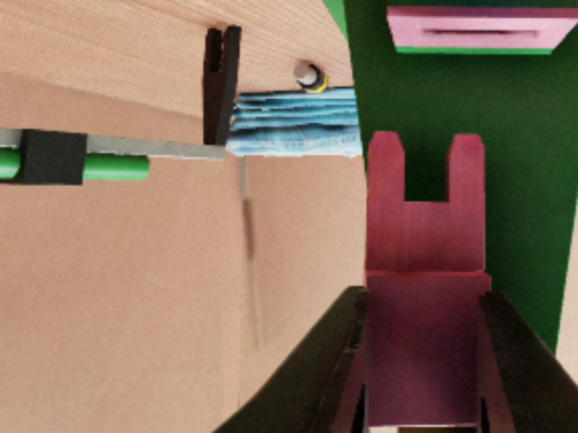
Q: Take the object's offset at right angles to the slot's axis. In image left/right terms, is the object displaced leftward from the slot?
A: Yes
